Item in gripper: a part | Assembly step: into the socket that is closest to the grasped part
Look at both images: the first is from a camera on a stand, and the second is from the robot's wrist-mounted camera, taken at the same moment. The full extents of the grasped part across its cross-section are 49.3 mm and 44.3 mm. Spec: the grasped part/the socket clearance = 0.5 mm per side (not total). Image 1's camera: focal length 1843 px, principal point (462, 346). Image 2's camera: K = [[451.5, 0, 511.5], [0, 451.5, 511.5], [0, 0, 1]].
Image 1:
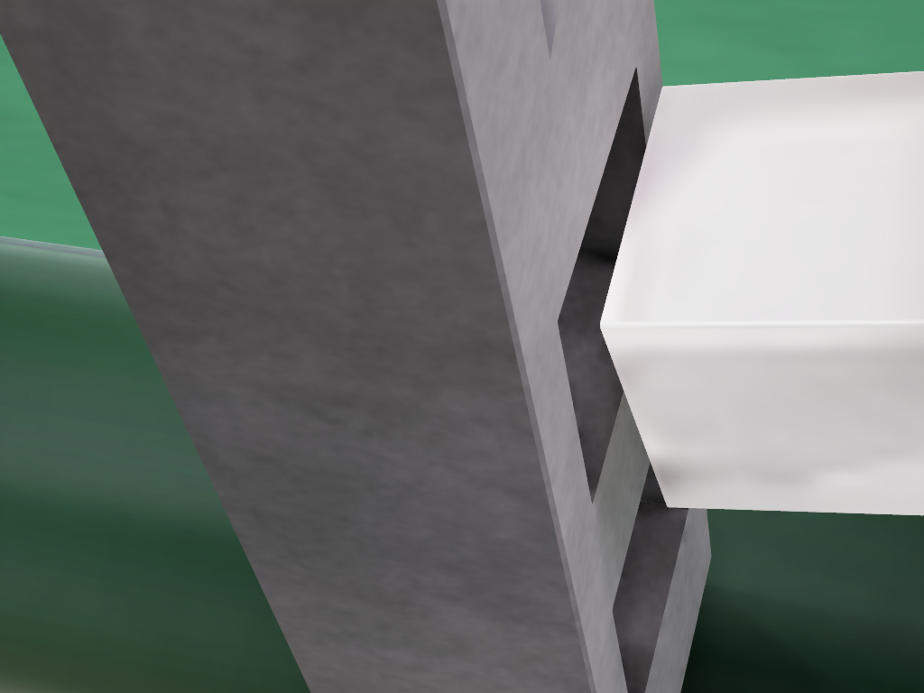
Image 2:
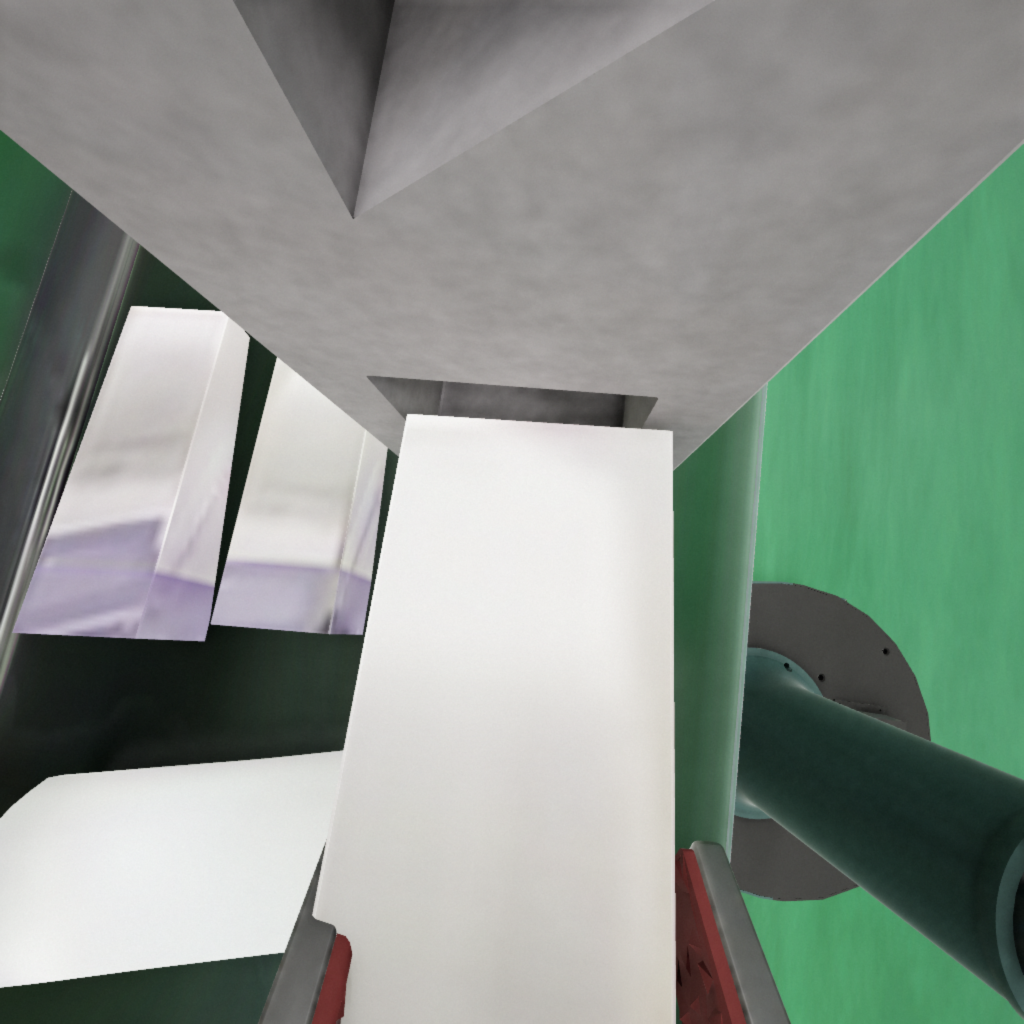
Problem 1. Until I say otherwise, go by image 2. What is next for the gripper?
Swing the part's back end 9° away from the camera, pivoting on its leading end. Move the part 5.3 mm left and 6.5 mm toward the camera. Then slide it straight in.
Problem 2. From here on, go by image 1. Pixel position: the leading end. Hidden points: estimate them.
(665, 297)
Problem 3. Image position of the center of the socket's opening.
(614, 287)
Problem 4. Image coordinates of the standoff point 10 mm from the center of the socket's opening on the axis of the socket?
(678, 294)
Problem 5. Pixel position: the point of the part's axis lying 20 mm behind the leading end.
(792, 295)
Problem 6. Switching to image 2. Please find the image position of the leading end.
(536, 469)
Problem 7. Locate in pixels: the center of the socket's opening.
(517, 430)
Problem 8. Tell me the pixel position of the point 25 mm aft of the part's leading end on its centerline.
(526, 577)
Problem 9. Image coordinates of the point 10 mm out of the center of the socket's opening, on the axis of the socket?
(511, 474)
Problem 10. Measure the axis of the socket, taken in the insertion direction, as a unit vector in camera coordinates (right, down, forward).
[0.12, -0.98, 0.14]
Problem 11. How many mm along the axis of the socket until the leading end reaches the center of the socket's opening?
6.5 mm
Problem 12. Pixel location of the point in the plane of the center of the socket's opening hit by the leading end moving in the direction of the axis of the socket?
(539, 442)
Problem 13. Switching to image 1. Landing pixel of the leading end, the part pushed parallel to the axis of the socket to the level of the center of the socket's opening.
(624, 293)
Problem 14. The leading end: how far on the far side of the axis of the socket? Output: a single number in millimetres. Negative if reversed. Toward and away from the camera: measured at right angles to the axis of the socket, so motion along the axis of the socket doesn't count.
8.4
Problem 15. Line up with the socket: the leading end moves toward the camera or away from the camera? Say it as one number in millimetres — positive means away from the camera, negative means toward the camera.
-8.4
